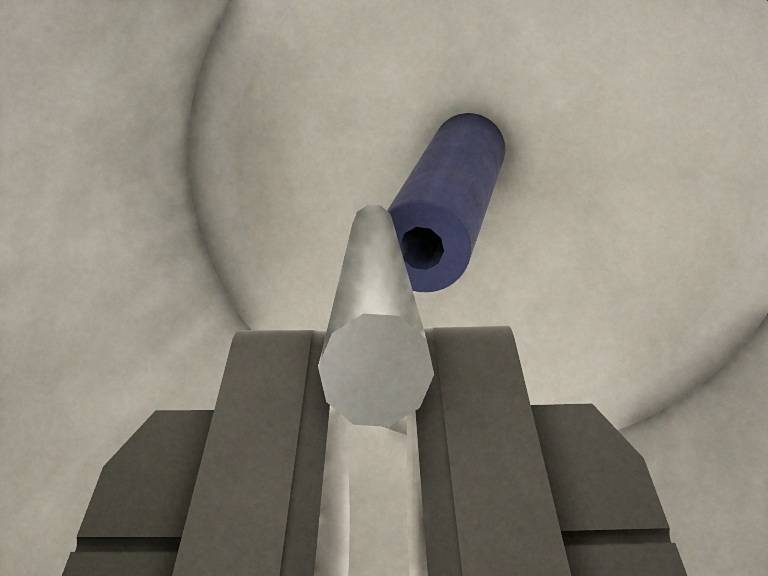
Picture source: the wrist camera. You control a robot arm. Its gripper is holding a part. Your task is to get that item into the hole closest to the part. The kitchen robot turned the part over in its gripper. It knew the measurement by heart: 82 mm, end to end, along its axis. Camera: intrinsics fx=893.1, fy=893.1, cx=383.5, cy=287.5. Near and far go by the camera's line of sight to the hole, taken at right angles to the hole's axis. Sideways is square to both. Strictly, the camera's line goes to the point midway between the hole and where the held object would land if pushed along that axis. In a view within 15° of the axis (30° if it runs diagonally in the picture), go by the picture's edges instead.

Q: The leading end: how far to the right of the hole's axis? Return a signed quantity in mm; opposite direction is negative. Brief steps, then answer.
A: Leading end at [372, 225], hole at [421, 248]
Gap along the axis ≈ 3.0 mm
Pushed straight in, it lands at [377, 217]
Its miss has a component of 53.3 px to the left
Scale that way ≈ 6.97 px/mm
Offset = 53.3 / 6.97 = 7.6 mm
So: -7.6
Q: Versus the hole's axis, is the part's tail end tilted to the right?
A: Yes
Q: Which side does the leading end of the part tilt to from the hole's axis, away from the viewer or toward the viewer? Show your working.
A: Leading end at [372, 225]
50 mm back along its center line: [374, 277]
If it were straight, that would be at [247, 419]
The difference has a component of 165.0 px toward the viewer
At about 9.53 px/mm, that's 165.0 / 9.53 = 17.3 mm
Its tail end leans asin(17.3 / 50) = 20° that way, so its leading end points away from the viewer
So: Away
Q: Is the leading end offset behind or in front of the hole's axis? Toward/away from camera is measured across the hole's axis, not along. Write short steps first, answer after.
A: Leading end at [372, 225], hole at [421, 248]
Gap along the axis ≈ 3.0 mm
Pushed straight in, it lands at [377, 217]
Its miss has a component of 5.4 px toward the viewer
Scale that way ≈ 6.37 px/mm
Offset = 5.4 / 6.37 = 0.8 mm
So: In front
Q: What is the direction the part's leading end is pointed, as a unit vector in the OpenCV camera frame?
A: [-0.02, -0.16, 0.99]
